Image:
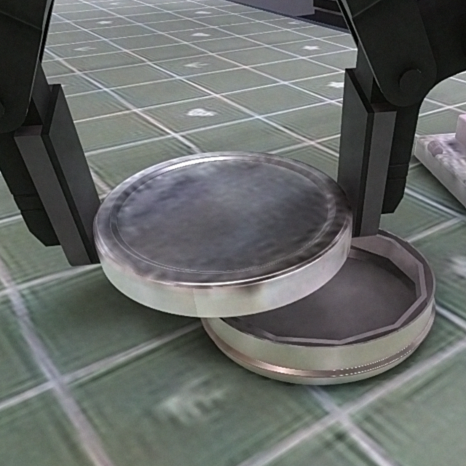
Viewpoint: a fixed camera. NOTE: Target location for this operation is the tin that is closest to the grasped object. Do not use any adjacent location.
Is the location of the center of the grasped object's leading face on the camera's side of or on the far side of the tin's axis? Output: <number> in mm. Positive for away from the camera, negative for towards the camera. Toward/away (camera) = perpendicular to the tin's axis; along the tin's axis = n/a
7

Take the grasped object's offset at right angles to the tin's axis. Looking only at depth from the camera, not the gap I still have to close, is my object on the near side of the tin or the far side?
It's on the far side.

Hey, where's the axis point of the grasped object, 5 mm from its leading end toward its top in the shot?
(226, 219)

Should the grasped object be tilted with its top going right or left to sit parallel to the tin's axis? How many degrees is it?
1° right

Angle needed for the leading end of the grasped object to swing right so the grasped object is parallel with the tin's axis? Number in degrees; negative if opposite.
-1

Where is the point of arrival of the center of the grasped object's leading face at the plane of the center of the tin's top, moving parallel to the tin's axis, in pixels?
(231, 260)

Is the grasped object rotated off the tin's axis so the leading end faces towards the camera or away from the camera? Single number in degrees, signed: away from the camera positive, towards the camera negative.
4

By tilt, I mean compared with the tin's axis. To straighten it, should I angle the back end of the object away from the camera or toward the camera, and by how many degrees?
Away from the camera, 4 degrees

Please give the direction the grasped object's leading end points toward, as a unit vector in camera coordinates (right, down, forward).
[-0.01, 0.72, 0.70]

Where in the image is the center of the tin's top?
(317, 272)

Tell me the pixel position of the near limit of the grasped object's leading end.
(223, 318)

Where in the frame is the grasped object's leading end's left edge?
(102, 240)

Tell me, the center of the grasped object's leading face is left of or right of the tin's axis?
Left

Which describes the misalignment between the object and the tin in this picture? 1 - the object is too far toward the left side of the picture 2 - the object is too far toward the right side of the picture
1

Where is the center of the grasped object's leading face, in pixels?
(228, 235)
